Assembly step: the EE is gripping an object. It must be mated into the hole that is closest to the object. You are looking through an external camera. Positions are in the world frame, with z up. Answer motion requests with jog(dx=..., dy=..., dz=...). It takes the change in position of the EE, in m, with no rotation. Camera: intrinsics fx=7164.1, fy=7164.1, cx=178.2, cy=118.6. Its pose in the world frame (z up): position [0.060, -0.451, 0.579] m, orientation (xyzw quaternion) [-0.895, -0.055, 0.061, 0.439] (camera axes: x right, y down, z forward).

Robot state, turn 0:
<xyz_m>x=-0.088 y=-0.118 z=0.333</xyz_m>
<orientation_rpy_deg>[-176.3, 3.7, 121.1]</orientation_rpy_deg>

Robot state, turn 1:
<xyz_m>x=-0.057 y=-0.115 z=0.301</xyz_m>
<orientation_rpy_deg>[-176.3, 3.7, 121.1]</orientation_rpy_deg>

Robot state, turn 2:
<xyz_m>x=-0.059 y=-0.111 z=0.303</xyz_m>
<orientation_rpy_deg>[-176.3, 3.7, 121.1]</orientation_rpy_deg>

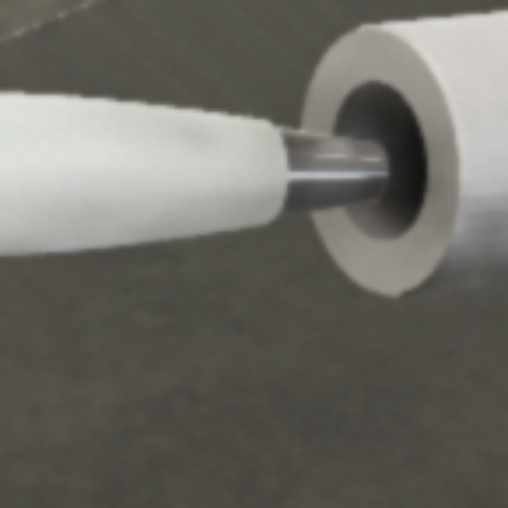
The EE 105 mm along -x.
jog(dx=-0.105, dy=0.000, dz=0.000)
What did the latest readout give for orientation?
[-176.3, 3.7, 121.1]
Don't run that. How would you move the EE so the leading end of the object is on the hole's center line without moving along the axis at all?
jog(dx=-0.001, dy=0.001, dz=0.000)
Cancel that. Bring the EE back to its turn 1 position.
jog(dx=0.002, dy=-0.004, dz=-0.002)
